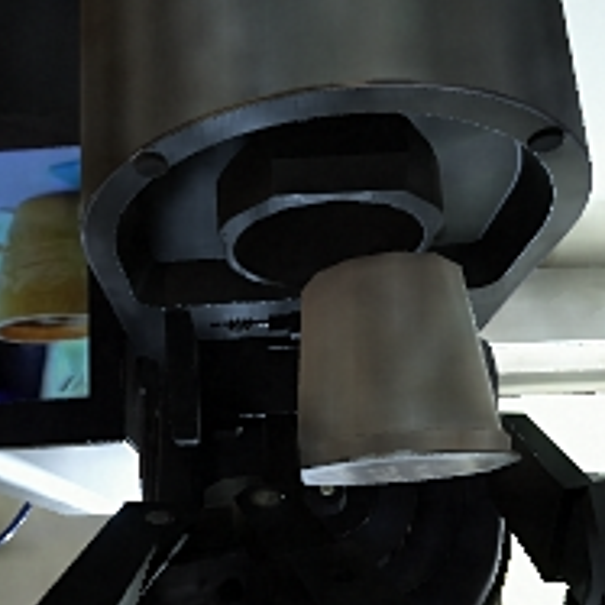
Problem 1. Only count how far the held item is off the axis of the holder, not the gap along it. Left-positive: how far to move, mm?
11.7 mm
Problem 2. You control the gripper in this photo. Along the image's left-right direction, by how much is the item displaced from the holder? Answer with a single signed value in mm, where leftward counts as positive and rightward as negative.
-11.7 mm
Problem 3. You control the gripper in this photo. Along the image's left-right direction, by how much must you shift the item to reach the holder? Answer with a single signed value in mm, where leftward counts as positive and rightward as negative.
+11.7 mm
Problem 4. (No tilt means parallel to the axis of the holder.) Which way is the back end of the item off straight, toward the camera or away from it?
Away from the camera, by 2°.
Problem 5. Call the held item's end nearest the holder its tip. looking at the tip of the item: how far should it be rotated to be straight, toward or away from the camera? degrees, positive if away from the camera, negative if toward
+2°
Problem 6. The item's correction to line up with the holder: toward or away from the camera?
Away
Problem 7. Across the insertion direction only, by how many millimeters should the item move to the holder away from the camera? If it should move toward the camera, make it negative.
+3.4 mm
